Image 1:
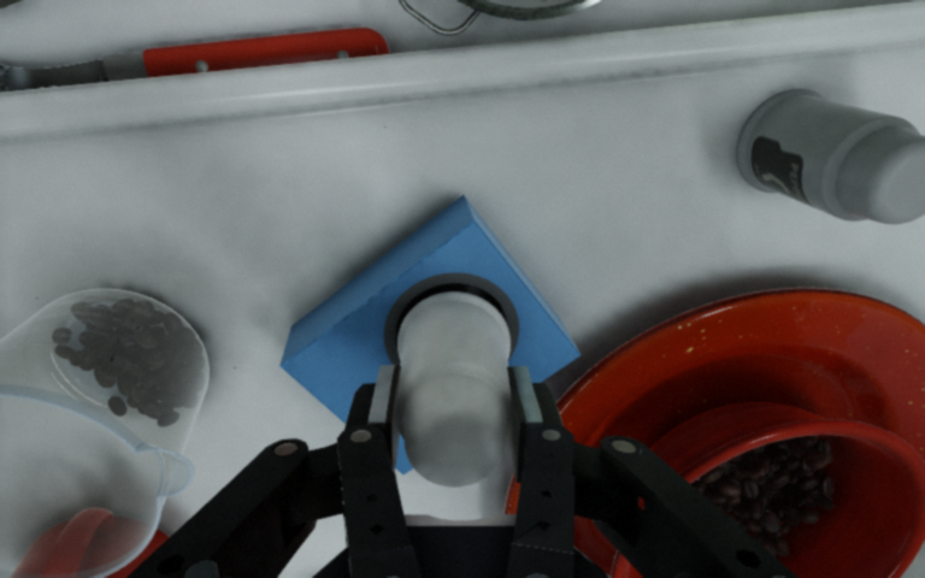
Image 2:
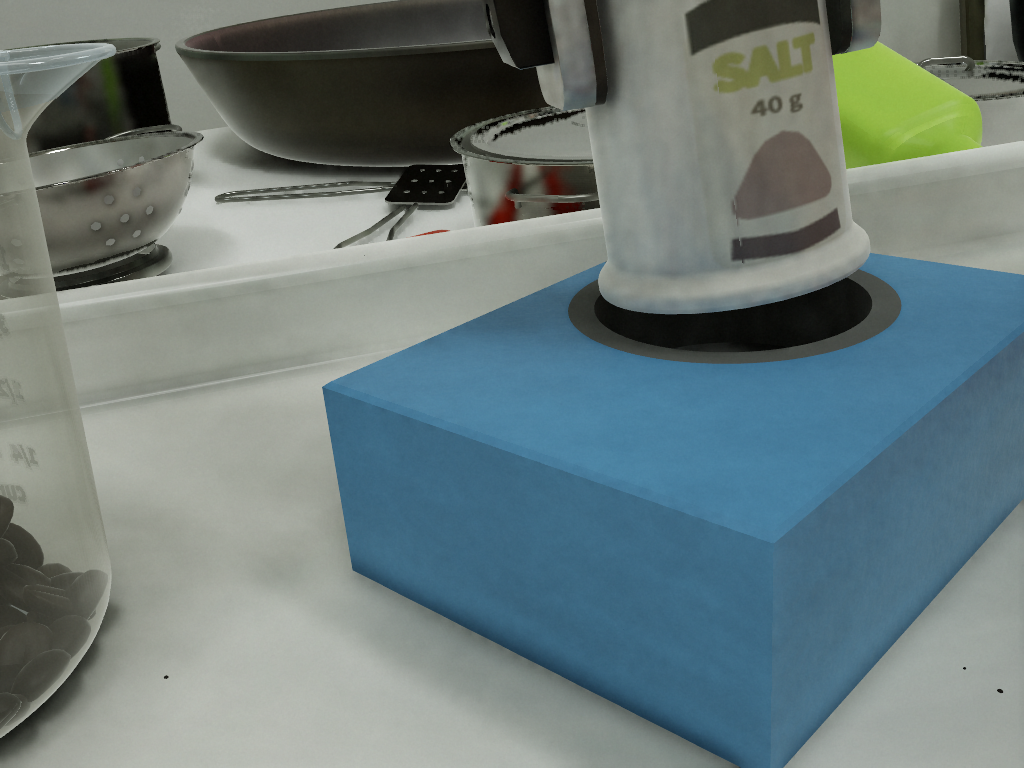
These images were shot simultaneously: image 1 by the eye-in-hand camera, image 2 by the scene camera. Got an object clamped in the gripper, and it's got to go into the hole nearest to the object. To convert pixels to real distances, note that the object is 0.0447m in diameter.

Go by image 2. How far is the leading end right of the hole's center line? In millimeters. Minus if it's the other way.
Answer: 0.4

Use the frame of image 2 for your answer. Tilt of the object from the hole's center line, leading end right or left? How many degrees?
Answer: right, 7°

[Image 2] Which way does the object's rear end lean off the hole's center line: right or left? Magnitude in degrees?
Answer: left, 7°

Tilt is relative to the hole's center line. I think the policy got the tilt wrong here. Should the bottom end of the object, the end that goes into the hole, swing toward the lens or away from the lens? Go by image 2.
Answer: away

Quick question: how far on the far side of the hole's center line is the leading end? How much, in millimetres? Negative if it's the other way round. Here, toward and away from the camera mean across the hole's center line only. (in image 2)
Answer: -0.6

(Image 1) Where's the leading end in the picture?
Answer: (454, 343)

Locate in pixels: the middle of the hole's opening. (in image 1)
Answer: (452, 334)

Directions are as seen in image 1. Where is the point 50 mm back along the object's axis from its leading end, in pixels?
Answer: (454, 411)

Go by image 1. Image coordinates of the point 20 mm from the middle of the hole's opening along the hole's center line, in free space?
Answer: (457, 361)

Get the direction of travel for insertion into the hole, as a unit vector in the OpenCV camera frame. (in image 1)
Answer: [-0.12, -0.43, 0.90]

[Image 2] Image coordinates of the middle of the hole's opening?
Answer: (729, 301)

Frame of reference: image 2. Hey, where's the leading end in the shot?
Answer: (731, 272)

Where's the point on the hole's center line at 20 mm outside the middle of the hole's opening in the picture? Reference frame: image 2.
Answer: (729, 185)

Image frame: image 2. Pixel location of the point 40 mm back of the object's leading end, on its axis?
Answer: (697, 27)

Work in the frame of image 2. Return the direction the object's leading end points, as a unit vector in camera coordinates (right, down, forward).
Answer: [0.20, 0.92, 0.33]

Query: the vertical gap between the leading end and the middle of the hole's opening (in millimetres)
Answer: 5.3 mm

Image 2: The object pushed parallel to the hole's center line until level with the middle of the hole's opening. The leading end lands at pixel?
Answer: (731, 302)

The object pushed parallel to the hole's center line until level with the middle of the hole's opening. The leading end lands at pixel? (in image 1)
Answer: (452, 336)
